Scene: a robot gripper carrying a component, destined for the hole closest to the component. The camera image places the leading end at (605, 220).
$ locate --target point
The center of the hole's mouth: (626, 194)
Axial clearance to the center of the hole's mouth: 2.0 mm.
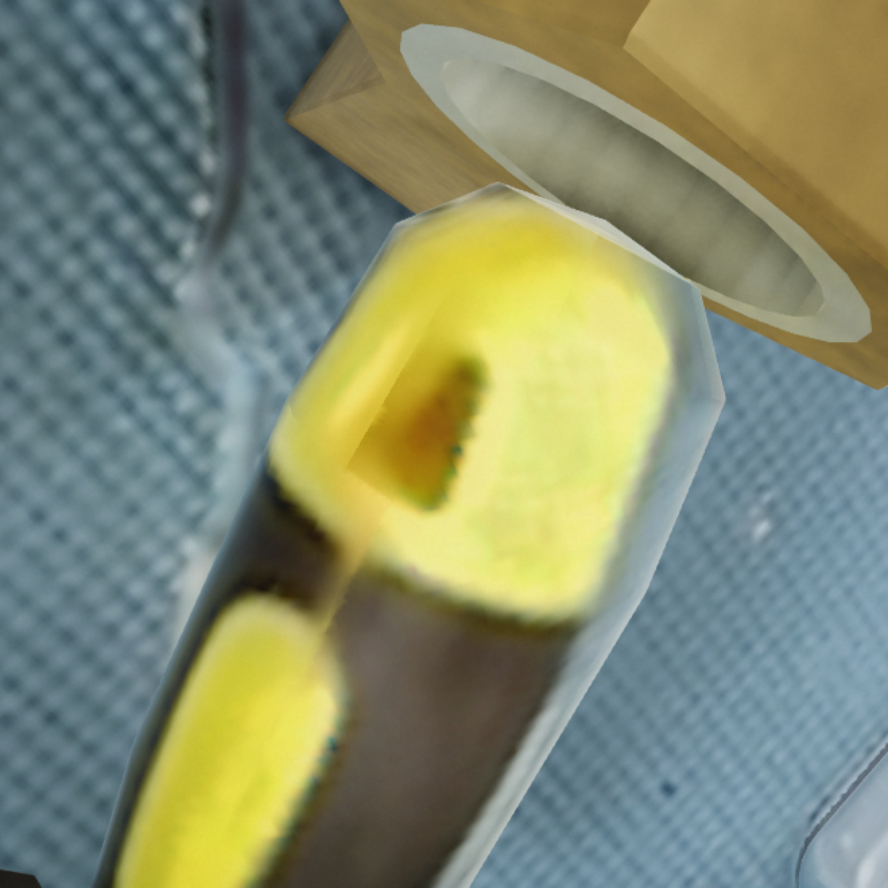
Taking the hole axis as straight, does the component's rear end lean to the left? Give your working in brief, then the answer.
Leading end at (605, 220)
30 mm back along its center line: (385, 645)
If it were straight, that would be at (328, 647)
The difference has a component of 48.1 px to the right
At about 16.44 px/mm, that's 48.1 / 16.44 = 2.9 mm
Its rear end leans asin(2.9 / 30) = 6° that way, so its leading end points to the left
Answer: No

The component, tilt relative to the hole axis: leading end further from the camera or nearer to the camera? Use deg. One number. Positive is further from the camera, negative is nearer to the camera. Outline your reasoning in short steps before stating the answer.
If it were straight, the component would be seen about 79° from end-on
It's seen about 90° from end-on
Its rear end leans 90 - 79 = 11° further from the camera, so its leading end points nearer to the camera
Answer: -11
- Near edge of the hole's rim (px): (660, 142)
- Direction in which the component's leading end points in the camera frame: [0.45, -0.88, -0.15]
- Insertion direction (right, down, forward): [0.54, -0.84, 0.05]
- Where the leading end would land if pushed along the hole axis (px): (623, 191)
